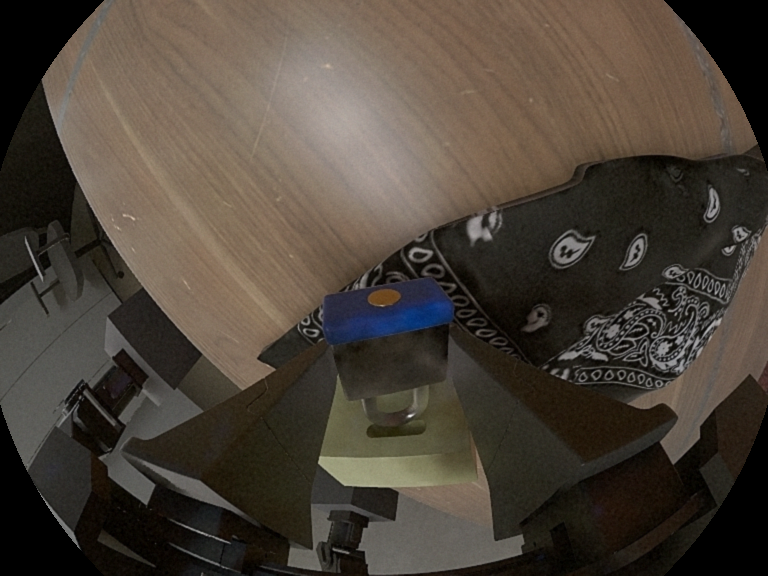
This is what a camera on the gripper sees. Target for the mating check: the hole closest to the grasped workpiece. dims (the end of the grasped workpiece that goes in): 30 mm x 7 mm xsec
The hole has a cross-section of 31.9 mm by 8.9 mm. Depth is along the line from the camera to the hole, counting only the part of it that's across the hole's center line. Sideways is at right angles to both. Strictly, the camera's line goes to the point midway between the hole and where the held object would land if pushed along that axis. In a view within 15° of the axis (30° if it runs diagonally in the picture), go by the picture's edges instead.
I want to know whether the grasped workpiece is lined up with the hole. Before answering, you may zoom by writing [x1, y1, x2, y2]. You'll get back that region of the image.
[280, 240, 500, 460]
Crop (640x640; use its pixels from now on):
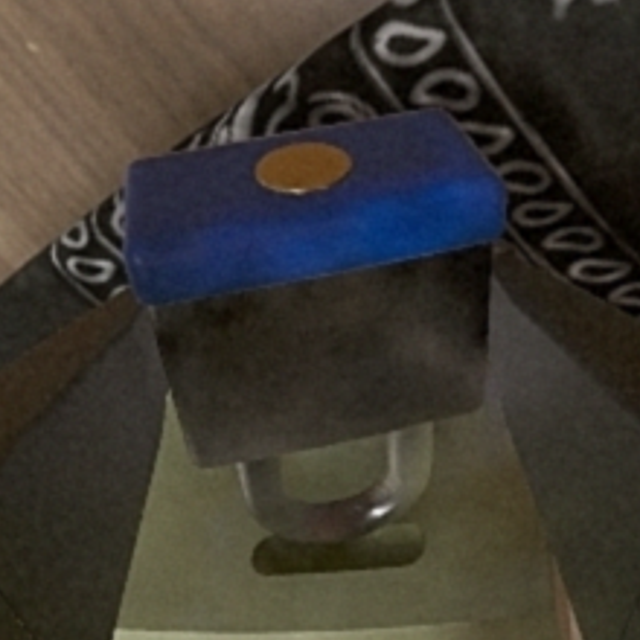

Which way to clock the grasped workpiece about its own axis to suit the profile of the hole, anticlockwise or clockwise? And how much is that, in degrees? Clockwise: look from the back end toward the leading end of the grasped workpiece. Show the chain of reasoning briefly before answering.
Across its leading end, its midline runs from (306, 539) to (380, 523)
Matched to the hole, that would run from (305, 530) to (381, 533)
So it's rolled about 18° anticlockwise
Answer: 18 degrees clockwise

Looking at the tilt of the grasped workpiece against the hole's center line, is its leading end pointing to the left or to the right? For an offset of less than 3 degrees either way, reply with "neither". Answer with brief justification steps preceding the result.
Leading end at (343, 531)
50 mm back along its center line: (318, 307)
If it were straight, that would be at (230, 322)
The difference has a component of 84.0 px to the right
At about 7.8 px/mm, that's 84.0 / 7.8 = 10.8 mm
Its back end leans asin(10.8 / 50) = 12° that way, so its leading end points to the left
Answer: left

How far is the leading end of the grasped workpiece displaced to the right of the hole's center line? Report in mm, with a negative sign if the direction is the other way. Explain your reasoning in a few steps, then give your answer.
Leading end at (343, 531), hole at (336, 550)
Gap along the axis ≈ 5.7 mm
Pushed straight in, it lands at (353, 548)
Its miss has a component of 15.8 px to the right
Scale that way ≈ 5.77 px/mm
Offset = 15.8 / 5.77 = 2.7 mm
Answer: 2.7

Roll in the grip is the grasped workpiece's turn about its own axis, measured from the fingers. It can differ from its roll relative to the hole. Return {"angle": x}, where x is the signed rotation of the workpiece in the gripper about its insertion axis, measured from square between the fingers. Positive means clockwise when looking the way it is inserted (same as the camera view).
{"angle": -10}

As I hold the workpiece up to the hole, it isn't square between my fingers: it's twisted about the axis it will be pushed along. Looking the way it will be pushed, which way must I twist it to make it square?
Clockwise

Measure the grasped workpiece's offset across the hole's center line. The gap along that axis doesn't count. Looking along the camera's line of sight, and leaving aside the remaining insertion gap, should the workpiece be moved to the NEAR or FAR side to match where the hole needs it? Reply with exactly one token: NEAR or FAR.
FAR

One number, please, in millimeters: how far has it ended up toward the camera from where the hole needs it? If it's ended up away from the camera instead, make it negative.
+1.4 mm

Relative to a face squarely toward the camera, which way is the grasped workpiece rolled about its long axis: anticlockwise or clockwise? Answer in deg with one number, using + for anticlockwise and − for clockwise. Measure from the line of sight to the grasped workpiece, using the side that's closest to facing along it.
8

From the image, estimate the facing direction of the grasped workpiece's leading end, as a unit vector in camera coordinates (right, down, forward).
[0.10, 0.88, 0.46]

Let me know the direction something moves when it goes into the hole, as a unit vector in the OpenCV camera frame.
[0.32, 0.84, 0.44]

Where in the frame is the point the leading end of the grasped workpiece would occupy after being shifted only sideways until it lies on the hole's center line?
(326, 534)

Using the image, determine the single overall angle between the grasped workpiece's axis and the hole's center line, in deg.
13
